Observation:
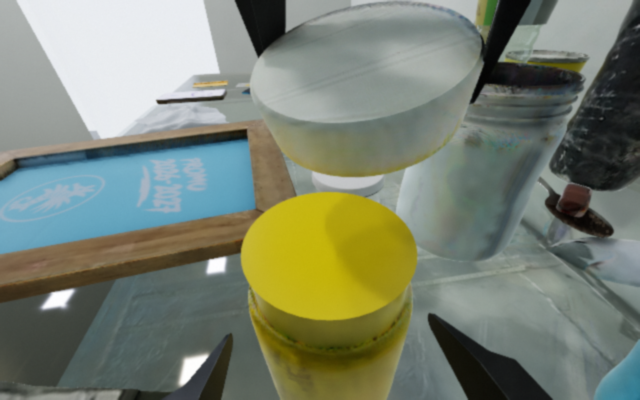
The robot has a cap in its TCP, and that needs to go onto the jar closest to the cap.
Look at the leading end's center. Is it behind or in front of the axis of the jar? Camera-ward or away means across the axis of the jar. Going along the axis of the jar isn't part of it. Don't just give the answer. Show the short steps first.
Leading end at (361, 105), jar at (328, 239)
Gap along the axis ≈ 34.6 mm
Pushed straight on, it lands at (356, 197)
Its miss has a component of 42.0 px away from the viewer
Scale that way ≈ 1.8 px/mm
Offset = 42.0 / 1.8 = 23.3 mm
Answer: Behind
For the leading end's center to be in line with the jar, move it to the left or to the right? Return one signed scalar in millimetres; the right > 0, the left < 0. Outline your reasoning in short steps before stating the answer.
Leading end at (361, 105), jar at (328, 239)
Gap along the axis ≈ 34.6 mm
Pushed straight on, it lands at (356, 197)
Its miss has a component of 26.5 px to the right
Scale that way ≈ 2.88 px/mm
Offset = 26.5 / 2.88 = 9.2 mm
Answer: -9.2
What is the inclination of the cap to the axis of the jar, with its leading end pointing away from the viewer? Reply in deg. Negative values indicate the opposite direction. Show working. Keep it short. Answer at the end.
If it were straight, the cap would be seen about 74° from end-on
It's seen about 54° from end-on
Its tail end leans 74 - 54 = 20° toward the viewer, so its leading end points away from the viewer
Answer: 20
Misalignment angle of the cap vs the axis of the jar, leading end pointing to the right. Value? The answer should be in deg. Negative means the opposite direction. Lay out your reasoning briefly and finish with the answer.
Leading end at (361, 105)
10 mm back along its center line: (359, 74)
If it were straight, that would be at (363, 69)
The difference has a component of 4.9 px to the left
At about 3.59 px/mm, that's 4.9 / 3.59 = 1.4 mm
Its tail end leans asin(1.4 / 10) = 8° that way, so its leading end points to the right
Answer: 8
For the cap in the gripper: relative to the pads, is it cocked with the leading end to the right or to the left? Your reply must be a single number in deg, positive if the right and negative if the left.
0
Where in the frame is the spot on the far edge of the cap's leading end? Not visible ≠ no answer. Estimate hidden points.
(356, 58)
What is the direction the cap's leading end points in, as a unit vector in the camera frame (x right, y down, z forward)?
[0.19, 0.57, 0.80]
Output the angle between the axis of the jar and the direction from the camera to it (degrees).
46 degrees
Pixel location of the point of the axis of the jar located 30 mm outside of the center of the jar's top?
(326, 151)
